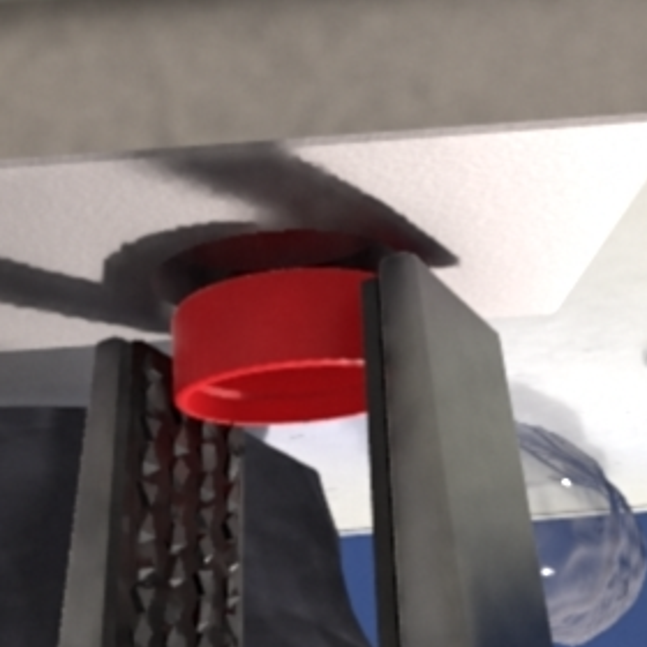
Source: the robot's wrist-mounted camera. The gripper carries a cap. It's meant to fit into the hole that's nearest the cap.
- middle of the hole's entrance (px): (277, 278)
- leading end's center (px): (292, 307)
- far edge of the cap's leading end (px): (294, 342)
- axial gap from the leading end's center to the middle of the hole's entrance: 2.9 mm
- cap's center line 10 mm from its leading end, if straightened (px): (298, 385)
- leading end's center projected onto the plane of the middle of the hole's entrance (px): (290, 286)
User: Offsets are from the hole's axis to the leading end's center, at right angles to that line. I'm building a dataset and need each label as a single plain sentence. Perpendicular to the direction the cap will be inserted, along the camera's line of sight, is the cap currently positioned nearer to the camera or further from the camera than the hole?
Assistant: It is positioned further from the camera.
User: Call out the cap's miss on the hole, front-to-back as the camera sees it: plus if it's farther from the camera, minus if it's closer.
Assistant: +3.4 mm
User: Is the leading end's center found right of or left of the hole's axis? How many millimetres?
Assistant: right, 1.6 mm
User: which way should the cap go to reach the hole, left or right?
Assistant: left
